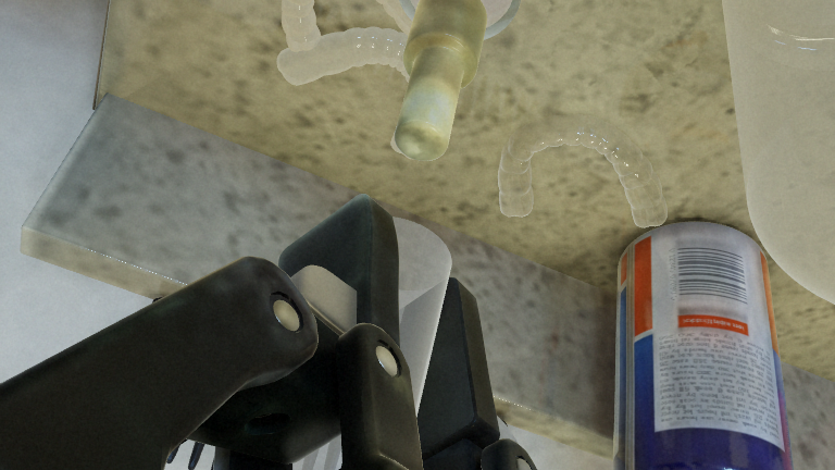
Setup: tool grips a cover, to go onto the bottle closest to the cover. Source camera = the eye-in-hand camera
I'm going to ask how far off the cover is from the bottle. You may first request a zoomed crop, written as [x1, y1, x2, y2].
[280, 70, 560, 350]
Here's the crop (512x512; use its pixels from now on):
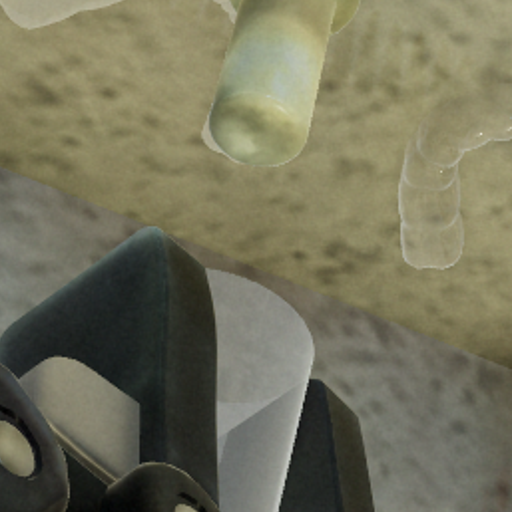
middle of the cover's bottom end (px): [211, 337]
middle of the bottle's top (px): [256, 134]
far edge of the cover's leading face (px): [197, 398]
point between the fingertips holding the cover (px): [183, 372]
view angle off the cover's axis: 51°
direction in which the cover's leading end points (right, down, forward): [0.18, -0.74, 0.65]
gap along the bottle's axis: 35.8 mm
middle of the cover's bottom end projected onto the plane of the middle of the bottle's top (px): [266, 109]
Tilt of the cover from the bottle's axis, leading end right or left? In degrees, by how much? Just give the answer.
right, 1°
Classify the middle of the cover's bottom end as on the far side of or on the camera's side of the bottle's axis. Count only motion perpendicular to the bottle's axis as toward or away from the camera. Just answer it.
camera's side
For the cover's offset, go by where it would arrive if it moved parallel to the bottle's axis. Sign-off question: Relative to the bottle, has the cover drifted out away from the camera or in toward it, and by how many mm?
In toward the camera, 4.3 mm
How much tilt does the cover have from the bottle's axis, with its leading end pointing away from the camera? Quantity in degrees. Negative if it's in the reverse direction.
0
